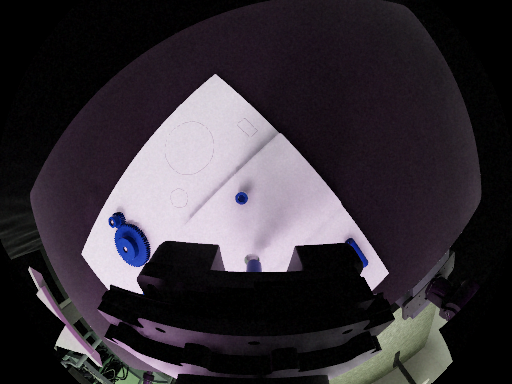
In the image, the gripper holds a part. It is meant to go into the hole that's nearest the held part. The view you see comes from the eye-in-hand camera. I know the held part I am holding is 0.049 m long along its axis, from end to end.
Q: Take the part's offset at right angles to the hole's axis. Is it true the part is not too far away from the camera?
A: Yes
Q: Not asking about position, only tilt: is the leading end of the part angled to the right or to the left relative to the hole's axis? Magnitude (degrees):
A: 0 degrees
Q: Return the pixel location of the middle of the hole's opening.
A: [251, 260]
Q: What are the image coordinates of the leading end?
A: [254, 265]
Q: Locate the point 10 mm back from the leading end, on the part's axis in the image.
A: [254, 270]
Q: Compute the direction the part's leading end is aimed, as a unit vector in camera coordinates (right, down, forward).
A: [-0.01, -0.10, 1.00]
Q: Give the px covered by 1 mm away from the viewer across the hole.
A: 0.8
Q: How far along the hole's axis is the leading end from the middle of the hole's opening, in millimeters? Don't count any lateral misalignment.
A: Hard to tell from this far: about 5 to 27 mm. A closer look would help.
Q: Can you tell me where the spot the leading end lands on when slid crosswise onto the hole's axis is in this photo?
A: [251, 268]
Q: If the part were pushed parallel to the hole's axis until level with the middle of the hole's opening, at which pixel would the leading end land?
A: [254, 258]
